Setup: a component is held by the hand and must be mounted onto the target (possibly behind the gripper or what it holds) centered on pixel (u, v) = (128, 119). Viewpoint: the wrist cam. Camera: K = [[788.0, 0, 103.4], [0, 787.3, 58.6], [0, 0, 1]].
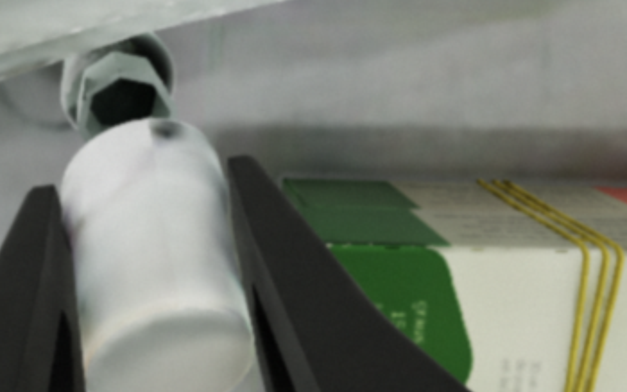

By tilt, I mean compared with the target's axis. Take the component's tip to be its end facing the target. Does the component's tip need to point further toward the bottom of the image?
Yes

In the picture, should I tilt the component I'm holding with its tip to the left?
No

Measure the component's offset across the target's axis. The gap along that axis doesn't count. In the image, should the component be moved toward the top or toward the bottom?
Top

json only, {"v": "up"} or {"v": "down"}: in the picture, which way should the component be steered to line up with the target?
{"v": "up"}

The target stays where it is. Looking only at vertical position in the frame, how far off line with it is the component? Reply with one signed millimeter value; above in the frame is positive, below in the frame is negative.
-2 mm
